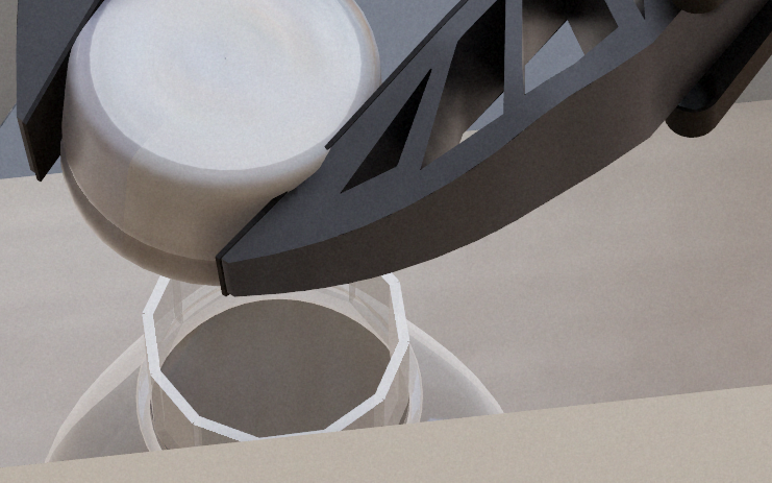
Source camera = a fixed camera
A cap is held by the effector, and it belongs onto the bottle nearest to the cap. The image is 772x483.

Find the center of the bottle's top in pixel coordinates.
(276, 327)

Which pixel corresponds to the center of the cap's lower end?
(221, 153)

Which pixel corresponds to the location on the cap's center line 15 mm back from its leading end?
(224, 85)

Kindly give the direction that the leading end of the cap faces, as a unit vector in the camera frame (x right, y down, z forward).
[-0.03, 0.59, 0.81]

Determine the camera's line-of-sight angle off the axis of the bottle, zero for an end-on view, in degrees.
29

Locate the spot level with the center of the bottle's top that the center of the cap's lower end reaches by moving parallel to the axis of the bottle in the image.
(226, 258)

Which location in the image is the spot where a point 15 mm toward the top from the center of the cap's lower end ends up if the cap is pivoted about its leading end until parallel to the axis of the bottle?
(218, 91)

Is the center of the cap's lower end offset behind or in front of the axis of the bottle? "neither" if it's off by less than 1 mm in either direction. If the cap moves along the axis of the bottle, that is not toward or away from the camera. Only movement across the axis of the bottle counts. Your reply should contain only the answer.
behind

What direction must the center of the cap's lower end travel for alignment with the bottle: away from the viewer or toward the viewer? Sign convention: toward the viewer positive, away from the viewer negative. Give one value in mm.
10.7

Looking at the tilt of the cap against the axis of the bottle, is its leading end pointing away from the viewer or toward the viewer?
toward

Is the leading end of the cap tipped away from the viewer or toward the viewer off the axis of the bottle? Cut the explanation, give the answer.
toward

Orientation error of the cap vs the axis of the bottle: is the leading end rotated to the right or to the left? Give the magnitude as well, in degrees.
3° left

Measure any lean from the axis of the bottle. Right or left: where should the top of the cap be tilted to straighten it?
left
